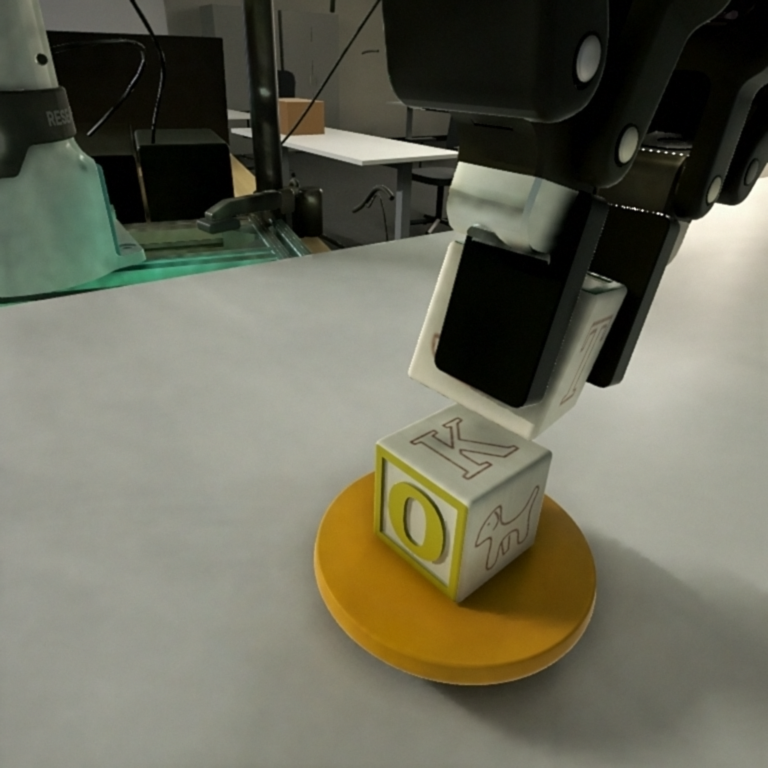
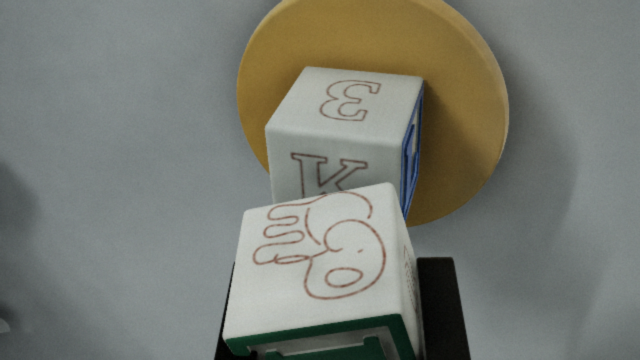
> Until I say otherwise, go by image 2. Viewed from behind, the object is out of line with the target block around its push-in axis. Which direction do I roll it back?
Clockwise
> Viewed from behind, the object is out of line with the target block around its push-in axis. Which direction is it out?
Counterclockwise
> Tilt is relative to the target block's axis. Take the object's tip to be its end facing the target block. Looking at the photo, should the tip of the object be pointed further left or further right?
It should be pointed further right.
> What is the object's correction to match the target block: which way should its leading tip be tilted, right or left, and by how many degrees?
Right, 15 degrees
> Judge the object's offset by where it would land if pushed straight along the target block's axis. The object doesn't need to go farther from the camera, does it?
No, it doesn't.
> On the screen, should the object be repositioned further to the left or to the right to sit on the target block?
It should be repositioned further to the left.
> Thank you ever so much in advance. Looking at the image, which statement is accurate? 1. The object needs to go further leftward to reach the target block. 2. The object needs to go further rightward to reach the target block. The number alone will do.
1
